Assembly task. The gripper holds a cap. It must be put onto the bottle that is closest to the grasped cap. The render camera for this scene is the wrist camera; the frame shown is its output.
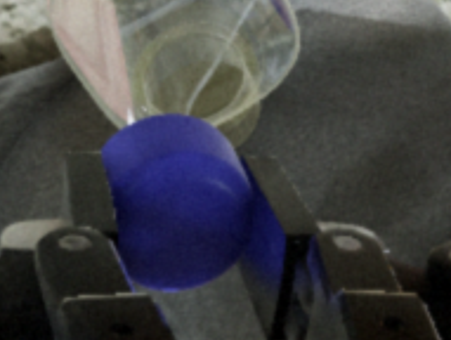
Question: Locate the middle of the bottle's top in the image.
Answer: [205, 111]

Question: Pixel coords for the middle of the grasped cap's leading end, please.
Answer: [164, 182]

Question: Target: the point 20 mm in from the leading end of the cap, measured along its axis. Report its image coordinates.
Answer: [181, 234]

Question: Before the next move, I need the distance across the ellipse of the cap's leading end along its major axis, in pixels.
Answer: 152 px

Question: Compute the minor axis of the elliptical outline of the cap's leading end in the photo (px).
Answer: 130 px

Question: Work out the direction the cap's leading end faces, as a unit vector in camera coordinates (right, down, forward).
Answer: [-0.06, -0.37, 0.93]

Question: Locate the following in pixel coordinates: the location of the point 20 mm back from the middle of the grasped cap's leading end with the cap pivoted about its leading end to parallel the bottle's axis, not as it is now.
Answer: [176, 241]

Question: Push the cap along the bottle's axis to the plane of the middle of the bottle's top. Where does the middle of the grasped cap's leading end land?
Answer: [153, 128]

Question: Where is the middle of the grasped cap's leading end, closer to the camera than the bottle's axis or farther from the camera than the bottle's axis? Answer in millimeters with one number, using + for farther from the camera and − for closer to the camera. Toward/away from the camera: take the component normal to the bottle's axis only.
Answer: 0.6

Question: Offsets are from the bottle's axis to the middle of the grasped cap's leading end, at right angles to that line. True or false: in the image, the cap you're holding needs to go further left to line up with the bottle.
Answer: False

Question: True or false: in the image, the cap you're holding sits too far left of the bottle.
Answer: True

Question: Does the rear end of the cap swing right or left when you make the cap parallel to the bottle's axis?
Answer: left

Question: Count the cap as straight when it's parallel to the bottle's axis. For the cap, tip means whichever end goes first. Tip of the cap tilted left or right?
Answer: Left

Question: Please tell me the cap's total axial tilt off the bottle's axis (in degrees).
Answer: 5°
